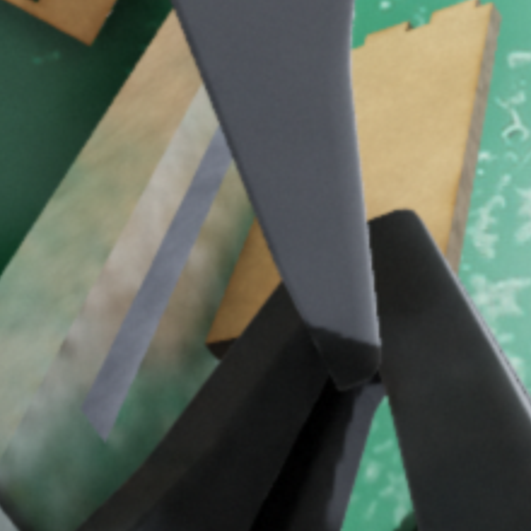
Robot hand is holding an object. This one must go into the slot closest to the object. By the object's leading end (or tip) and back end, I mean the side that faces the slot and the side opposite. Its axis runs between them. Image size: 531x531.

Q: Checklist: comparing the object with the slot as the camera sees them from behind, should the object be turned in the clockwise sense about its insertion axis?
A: Yes

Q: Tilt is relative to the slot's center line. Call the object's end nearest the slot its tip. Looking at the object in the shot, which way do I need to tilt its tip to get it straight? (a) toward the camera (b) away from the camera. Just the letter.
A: a

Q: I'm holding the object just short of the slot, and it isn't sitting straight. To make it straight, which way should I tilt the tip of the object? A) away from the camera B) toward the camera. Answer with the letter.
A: B

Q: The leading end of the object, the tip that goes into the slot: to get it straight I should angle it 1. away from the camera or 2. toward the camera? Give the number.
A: 2

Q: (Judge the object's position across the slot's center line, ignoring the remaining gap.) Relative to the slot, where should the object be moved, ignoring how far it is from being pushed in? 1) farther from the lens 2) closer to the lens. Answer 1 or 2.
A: 2

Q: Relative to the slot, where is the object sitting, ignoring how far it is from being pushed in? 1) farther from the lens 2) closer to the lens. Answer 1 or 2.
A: 1
